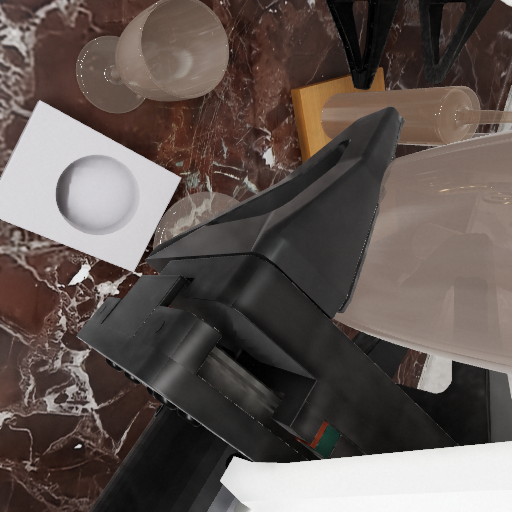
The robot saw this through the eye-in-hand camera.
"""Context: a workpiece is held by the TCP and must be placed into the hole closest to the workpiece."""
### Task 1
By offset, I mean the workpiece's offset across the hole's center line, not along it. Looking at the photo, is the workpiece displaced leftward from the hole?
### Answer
No
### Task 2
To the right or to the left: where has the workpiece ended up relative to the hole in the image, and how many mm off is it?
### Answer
To the right, 33.9 mm
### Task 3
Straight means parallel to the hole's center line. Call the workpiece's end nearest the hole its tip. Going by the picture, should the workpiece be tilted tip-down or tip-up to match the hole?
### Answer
tip-up
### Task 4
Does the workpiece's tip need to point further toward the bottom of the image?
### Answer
No
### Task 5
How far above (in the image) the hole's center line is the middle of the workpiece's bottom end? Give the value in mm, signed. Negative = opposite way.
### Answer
-6.0
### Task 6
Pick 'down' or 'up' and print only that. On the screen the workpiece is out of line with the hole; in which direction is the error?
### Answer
down
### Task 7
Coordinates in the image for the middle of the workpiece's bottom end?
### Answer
x=210, y=249
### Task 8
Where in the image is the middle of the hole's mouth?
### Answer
x=99, y=195
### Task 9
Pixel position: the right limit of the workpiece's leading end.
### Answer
x=261, y=242
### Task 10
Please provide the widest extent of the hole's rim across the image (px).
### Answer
84
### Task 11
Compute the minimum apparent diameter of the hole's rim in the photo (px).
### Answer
80
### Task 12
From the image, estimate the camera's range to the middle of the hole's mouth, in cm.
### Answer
44.6 cm
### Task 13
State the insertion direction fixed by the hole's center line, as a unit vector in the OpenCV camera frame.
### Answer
[-0.45, -0.26, 0.85]
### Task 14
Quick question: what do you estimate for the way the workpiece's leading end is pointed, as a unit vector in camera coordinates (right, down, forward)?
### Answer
[-0.45, -0.02, 0.89]
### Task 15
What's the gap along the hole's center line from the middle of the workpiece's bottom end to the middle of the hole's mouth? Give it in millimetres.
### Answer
Can't tell exactly from nearly end-on: roughly 159 to 205 mm. A side view would help.
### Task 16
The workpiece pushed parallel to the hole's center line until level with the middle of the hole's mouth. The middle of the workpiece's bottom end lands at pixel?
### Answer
x=137, y=199
